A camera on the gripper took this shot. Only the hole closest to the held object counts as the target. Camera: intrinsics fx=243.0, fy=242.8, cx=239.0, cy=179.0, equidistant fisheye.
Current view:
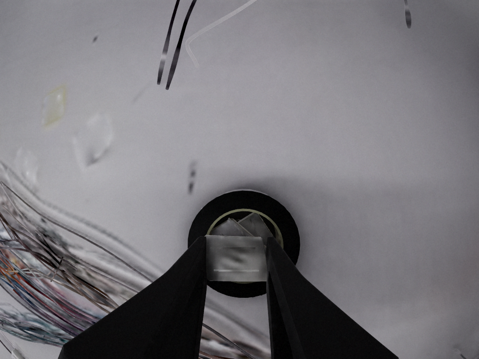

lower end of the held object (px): [237, 257]
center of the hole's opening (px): [243, 247]
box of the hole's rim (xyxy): [207, 210, 281, 281]
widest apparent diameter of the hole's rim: 74 px
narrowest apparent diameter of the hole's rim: 70 px
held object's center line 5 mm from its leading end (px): [236, 258]
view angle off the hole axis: 16.0°
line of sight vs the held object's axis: 5.2°
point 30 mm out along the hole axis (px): [243, 269]
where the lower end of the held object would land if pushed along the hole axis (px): [237, 252]
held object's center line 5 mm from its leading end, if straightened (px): [236, 260]
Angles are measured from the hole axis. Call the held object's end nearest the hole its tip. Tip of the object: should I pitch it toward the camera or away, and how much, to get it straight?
Toward, 13.4°
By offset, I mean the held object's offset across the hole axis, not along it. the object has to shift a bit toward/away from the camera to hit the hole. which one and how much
toward, 3 mm
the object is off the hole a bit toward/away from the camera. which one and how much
away, 3 mm
